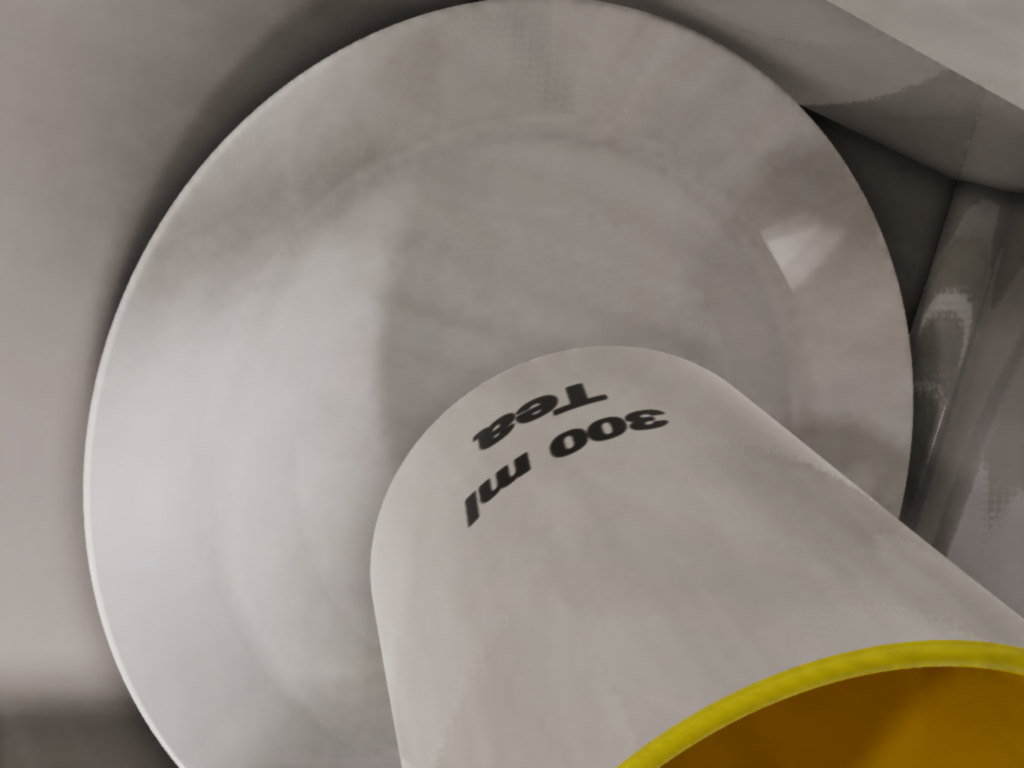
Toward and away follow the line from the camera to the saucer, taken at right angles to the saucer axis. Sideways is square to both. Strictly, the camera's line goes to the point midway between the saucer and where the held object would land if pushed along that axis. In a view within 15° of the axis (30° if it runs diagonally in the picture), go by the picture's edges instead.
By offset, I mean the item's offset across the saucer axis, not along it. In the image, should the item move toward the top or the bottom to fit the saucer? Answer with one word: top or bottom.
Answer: top

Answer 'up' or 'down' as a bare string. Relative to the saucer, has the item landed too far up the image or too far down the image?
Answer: down

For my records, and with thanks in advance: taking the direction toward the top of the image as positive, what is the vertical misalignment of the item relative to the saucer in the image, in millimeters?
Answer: -12 mm

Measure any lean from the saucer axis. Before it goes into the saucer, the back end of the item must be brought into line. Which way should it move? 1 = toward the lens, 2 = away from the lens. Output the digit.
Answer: 2

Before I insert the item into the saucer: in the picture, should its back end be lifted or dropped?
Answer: Lifted

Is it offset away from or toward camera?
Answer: Toward

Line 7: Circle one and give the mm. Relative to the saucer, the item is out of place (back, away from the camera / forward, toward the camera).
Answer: Forward, toward the camera, 4 mm
